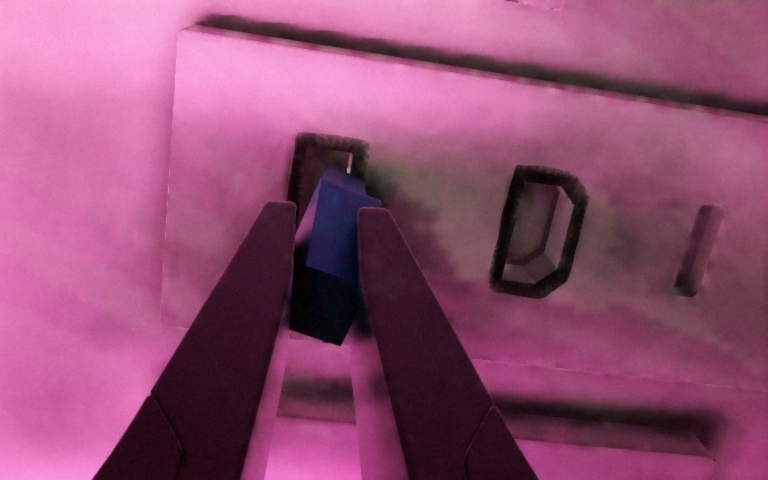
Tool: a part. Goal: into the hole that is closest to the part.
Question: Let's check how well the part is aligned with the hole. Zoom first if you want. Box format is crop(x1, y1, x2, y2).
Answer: crop(170, 90, 440, 360)
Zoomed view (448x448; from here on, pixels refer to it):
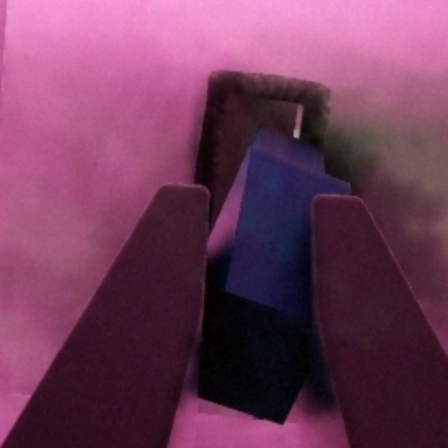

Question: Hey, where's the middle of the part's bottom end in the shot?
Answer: (254, 217)

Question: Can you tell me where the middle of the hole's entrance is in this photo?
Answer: (252, 194)

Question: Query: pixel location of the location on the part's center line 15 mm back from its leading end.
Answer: (254, 290)

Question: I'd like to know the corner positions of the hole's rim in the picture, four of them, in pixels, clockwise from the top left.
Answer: (226, 92), (305, 103), (277, 289), (202, 280)

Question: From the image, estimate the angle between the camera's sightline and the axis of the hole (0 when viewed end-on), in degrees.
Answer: 18.1

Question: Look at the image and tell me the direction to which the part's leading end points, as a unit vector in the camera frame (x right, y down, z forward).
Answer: [-0.08, -0.44, 0.89]

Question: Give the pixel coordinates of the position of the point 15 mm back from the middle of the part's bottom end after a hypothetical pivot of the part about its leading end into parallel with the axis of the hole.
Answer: (253, 274)

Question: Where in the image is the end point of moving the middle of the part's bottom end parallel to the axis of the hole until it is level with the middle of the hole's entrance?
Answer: (254, 211)

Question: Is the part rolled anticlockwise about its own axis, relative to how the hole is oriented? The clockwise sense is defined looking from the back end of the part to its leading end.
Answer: no

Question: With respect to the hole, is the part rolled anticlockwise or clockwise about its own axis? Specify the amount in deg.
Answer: 14.8° clockwise

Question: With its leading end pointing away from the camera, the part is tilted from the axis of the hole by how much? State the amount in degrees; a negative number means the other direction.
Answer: -5.6

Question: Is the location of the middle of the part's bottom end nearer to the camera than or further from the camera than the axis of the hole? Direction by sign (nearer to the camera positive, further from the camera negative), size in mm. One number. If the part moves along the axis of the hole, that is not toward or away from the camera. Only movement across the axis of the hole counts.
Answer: -1.8

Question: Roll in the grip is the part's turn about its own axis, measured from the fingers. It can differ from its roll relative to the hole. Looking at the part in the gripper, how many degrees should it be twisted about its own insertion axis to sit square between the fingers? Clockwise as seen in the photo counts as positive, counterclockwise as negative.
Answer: -18.6°

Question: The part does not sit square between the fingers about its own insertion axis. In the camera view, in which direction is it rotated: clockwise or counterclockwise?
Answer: Clockwise

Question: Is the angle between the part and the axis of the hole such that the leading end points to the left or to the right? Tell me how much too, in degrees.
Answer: 0.4° left
